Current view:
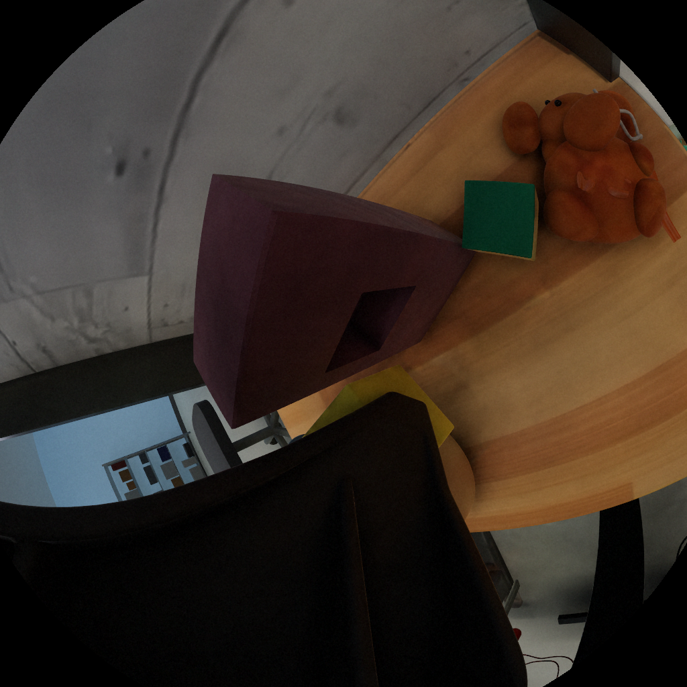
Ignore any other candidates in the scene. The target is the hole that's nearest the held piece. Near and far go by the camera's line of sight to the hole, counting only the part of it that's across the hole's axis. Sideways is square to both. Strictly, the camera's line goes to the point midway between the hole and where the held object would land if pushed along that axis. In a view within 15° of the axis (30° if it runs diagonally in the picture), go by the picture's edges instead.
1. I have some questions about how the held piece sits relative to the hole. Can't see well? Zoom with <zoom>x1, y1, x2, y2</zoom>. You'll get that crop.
<zoom>140, 210, 490, 560</zoom>
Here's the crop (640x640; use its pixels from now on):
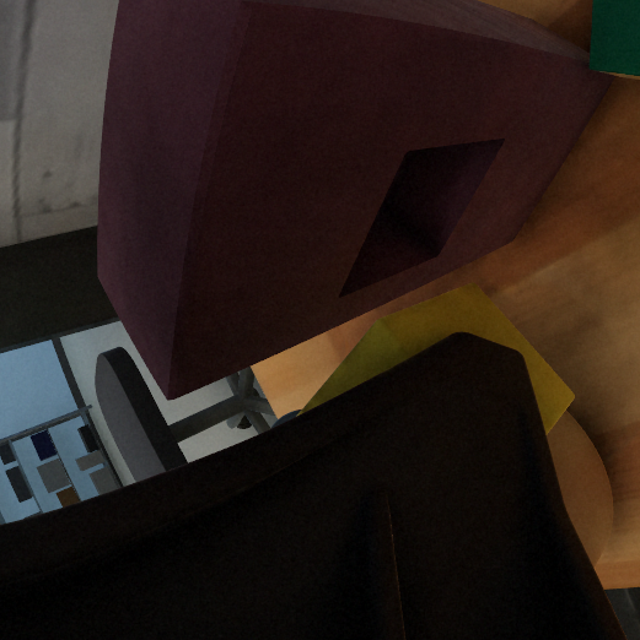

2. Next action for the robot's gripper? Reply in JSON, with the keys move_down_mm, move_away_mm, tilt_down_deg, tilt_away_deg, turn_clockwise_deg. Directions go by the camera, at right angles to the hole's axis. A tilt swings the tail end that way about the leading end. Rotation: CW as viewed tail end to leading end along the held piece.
{"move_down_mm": -22.7, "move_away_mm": 2.2, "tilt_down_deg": -5, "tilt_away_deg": -2, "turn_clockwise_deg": -8}

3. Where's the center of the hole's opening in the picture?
(425,214)

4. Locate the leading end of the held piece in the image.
(385,350)

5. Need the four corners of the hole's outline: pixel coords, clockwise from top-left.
(406,151), (506,138), (438,256), (337,298)

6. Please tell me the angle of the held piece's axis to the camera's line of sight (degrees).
78.1°

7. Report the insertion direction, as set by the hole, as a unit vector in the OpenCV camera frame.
[-0.65, -0.64, 0.41]

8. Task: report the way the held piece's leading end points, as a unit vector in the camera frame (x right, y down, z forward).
[-0.60, -0.70, 0.38]

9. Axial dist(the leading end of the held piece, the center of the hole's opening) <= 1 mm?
no

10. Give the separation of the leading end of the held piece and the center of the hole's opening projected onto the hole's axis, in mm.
13.4 mm

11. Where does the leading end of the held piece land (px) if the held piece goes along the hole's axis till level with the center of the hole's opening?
(337,298)
